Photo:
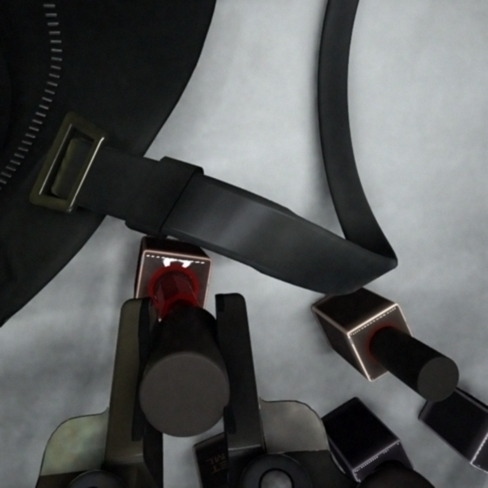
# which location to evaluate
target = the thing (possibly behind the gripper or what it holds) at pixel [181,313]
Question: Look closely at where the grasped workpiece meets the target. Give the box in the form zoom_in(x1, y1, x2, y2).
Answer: zoom_in(130, 260, 280, 410)
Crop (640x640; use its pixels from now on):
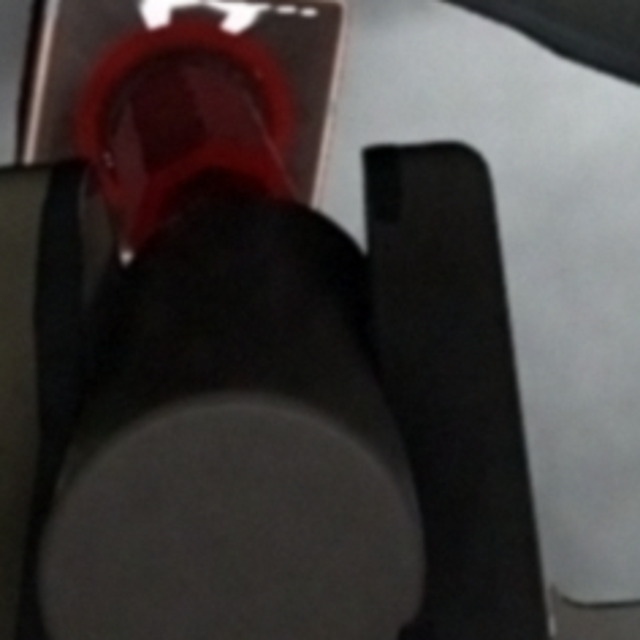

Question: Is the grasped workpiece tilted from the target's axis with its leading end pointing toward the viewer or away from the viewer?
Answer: away

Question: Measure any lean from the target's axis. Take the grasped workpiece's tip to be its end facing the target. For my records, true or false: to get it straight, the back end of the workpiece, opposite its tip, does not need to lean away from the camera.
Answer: False

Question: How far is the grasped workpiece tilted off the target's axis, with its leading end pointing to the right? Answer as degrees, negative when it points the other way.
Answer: 6.5

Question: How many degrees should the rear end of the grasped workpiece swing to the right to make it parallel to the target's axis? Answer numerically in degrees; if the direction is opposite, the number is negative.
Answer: 6.5

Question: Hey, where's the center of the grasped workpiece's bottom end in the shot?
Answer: (249, 326)

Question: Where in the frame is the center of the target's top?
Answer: (219, 230)

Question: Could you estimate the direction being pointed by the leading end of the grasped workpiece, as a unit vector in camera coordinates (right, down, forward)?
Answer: [-0.10, -0.12, 0.99]

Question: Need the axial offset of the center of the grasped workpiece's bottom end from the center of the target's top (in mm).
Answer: 21

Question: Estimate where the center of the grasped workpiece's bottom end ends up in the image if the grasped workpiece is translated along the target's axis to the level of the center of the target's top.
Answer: (218, 230)
